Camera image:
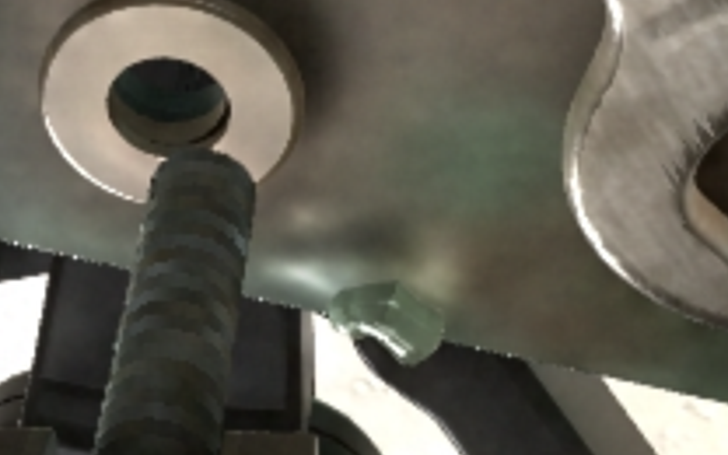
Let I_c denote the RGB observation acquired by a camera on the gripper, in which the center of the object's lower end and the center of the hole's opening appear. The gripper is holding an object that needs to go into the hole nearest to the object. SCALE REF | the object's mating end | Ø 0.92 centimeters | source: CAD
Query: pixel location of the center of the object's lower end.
(204, 185)
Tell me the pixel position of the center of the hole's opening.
(168, 108)
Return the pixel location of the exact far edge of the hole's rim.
(158, 156)
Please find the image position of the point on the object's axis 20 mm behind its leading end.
(175, 346)
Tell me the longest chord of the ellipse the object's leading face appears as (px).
106 px
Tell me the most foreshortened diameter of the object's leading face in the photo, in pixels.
82 px
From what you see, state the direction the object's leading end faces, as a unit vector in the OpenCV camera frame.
[0.08, -0.52, 0.85]
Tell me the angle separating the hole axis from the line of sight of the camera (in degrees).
38°
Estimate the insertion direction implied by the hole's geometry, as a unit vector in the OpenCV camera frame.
[0.09, -0.51, 0.85]
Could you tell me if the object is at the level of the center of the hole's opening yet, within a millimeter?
No
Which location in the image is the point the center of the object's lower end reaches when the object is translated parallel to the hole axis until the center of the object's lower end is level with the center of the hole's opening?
(217, 121)
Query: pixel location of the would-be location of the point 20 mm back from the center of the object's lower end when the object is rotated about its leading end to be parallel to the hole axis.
(172, 346)
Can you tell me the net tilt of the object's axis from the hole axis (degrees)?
1°
